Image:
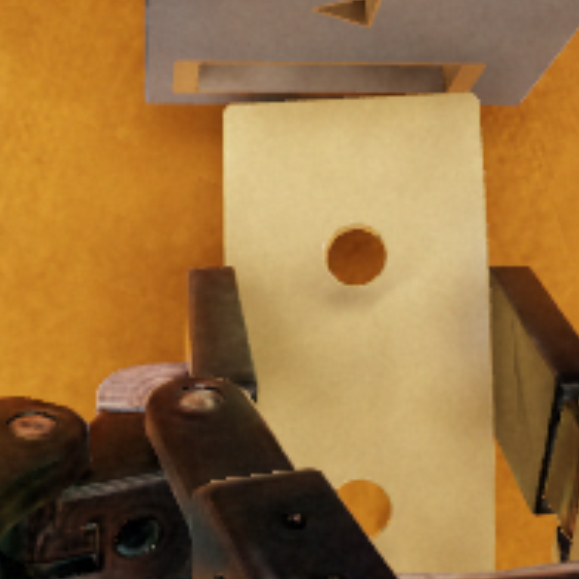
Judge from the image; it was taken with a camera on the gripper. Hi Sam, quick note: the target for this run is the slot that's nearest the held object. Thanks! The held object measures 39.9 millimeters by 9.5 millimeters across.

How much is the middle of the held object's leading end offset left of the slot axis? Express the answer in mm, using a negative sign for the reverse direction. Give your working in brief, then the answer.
Leading end at (351, 105), slot at (328, 78)
Gap along the axis ≈ 3.6 mm
Pushed straight in, it lands at (349, 84)
Its miss has a component of 20.8 px right
Scale that way ≈ 6.27 px/mm
Offset = 20.8 / 6.27 = 3.3 mm
Answer: -3.3
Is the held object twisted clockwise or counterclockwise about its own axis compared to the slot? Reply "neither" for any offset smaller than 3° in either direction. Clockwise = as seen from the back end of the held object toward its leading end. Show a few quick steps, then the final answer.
Across its leading end, its midline runs from (227, 112) to (475, 99)
Matched to the slot, that would run from (226, 104) to (471, 106)
So it's rolled about 12° counterclockwise
Answer: Counterclockwise
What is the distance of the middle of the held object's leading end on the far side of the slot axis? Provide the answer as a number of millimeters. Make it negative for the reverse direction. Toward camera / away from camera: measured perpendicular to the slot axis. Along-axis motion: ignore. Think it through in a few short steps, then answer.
Leading end at (351, 105), slot at (328, 78)
Gap along the axis ≈ 3.6 mm
Pushed straight in, it lands at (349, 84)
Its miss has a component of 7.4 px away from the camera
Scale that way ≈ 2.46 px/mm
Offset = 7.4 / 2.46 = 3.0 mm
Answer: +3.0
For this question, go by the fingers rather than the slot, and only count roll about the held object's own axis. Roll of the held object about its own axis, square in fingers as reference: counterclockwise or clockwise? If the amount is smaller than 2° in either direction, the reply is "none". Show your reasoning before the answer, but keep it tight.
Across its leading end, its midline runs from (227, 112) to (475, 99)
Square in the fingers, that would run from (226, 105) to (471, 106)
So it's rolled about 12° counterclockwise
Answer: Counterclockwise
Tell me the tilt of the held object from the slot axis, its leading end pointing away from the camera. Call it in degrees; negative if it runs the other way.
-6
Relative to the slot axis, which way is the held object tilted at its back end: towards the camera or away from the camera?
Away
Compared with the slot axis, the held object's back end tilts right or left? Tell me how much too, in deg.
Left, 1°
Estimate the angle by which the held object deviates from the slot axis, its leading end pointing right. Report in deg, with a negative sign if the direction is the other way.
+1
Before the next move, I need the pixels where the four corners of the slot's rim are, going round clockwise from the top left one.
(199, 63), (463, 66), (446, 93), (196, 91)
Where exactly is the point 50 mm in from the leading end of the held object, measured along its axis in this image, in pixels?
(359, 425)
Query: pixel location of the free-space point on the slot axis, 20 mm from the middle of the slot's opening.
(335, 200)
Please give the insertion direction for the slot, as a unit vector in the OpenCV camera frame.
[0.00, -0.93, 0.38]
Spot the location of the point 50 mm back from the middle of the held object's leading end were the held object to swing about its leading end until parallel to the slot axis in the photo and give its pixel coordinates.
(367, 423)
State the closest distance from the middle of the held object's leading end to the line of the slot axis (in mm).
4.5 mm
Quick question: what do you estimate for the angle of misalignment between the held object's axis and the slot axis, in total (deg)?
6°
